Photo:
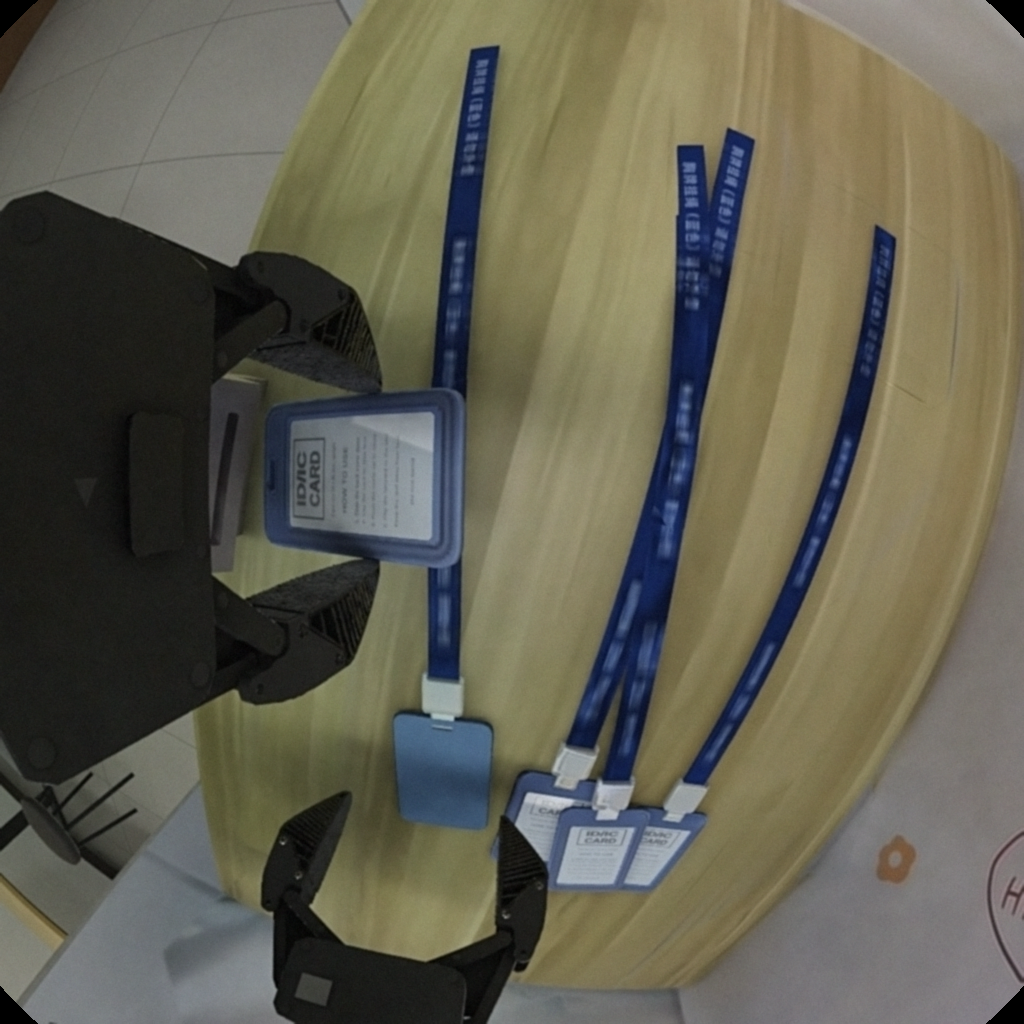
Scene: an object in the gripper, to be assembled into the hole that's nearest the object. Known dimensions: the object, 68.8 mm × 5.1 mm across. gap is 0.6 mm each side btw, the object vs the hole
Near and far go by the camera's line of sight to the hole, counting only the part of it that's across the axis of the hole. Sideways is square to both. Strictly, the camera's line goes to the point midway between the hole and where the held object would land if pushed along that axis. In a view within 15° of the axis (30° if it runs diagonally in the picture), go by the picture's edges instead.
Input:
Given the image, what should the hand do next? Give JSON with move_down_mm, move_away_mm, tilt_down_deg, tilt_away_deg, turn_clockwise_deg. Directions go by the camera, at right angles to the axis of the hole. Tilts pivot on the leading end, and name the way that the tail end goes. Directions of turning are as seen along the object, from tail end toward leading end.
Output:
{"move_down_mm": 15.6, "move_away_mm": -10.8, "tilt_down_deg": 20, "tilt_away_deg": -4, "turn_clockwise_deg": 1}
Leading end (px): [265, 474]
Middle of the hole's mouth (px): [222, 481]
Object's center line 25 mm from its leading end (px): [299, 475]
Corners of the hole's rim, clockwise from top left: [228, 411], [239, 413], [220, 545], [210, 546]
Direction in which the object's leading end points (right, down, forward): [-0.94, -0.06, 0.35]
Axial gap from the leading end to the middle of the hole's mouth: 15.2 mm
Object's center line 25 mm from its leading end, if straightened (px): [288, 489]
